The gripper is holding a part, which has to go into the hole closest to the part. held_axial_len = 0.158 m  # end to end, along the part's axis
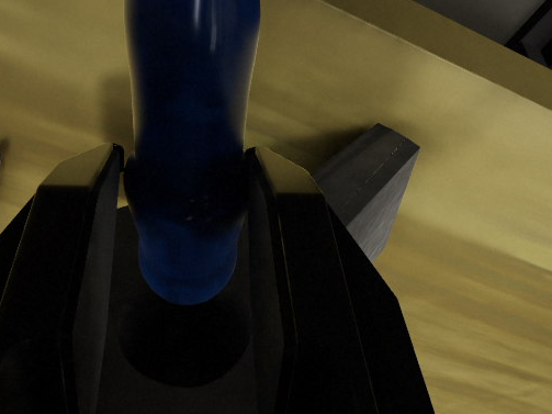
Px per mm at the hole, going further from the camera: 4.2
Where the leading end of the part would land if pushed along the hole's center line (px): (186,310)
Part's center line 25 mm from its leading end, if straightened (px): (189,189)
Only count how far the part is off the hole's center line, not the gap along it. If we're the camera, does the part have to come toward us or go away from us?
toward us
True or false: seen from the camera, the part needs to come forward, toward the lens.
True
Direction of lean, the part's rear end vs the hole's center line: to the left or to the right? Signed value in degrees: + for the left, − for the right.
0
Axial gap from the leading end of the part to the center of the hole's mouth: 12.6 mm
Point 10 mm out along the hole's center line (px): (185,297)
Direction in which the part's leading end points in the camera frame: [-0.08, 0.71, 0.70]
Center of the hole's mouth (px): (184,324)
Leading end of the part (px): (187,275)
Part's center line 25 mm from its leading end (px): (189,188)
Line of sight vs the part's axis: 36°
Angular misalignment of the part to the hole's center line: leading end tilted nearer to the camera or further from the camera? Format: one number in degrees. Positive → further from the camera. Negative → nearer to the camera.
-1
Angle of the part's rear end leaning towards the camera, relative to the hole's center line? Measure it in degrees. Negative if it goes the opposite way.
-1
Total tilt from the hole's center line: 1°
